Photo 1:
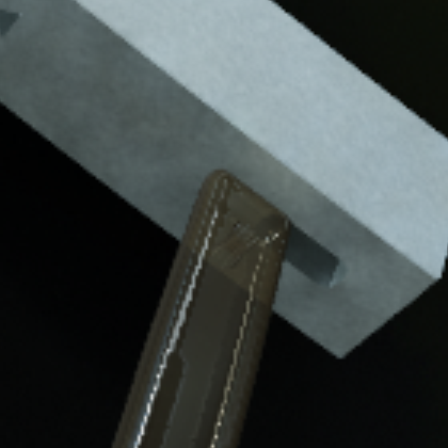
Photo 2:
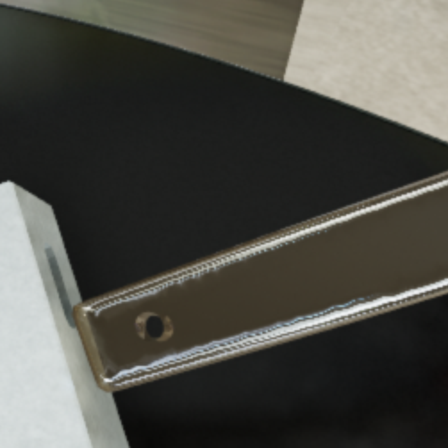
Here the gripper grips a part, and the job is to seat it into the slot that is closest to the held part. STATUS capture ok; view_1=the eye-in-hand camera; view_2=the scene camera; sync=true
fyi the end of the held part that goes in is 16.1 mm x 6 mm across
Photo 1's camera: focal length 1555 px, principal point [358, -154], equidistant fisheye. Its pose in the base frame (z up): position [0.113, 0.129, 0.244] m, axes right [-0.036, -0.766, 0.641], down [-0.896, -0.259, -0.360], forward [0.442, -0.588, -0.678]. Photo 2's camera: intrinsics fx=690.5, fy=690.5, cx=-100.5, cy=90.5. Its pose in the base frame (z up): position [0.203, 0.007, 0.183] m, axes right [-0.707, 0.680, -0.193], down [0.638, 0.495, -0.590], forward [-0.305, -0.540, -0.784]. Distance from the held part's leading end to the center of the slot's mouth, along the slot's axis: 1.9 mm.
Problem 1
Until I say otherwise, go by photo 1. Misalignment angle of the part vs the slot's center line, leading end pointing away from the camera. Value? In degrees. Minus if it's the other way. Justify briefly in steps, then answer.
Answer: Leading end at [248, 199]
50 mm back along its center line: [191, 399]
If it were straight, that would be at [150, 413]
The difference has a component of 26.8 px toward the camera
At about 4.89 px/mm, that's 26.8 / 4.89 = 5.5 mm
Its back end leans asin(5.5 / 50) = 6° that way, so its leading end points away from the camera
So: 6

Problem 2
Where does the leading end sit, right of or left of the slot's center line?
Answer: Left

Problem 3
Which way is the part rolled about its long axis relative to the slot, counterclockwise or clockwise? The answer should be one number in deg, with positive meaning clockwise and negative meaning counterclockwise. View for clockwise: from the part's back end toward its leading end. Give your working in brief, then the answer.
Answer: Across its leading end, its midline runs from [209, 170] to [285, 226]
Matched to the slot, that would run from [209, 171] to [286, 226]
So it's rolled about 1° clockwise
So: 1

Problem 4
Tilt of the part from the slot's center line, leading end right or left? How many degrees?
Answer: Left, 5 degrees

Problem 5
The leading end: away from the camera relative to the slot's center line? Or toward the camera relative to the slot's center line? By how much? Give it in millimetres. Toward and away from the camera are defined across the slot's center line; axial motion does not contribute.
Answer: Toward, 7.5 mm

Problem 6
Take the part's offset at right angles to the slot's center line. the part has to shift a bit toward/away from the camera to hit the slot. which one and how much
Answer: away, 7.5 mm
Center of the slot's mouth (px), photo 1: [300, 251]
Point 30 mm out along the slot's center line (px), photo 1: [252, 373]
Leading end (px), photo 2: [85, 349]
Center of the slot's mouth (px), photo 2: [59, 284]
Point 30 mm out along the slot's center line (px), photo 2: [213, 237]
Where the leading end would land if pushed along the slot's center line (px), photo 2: [76, 352]
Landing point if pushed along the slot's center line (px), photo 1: [251, 192]

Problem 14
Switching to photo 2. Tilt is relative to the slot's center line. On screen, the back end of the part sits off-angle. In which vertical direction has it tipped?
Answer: Up

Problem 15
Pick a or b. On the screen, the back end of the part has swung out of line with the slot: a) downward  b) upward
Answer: b
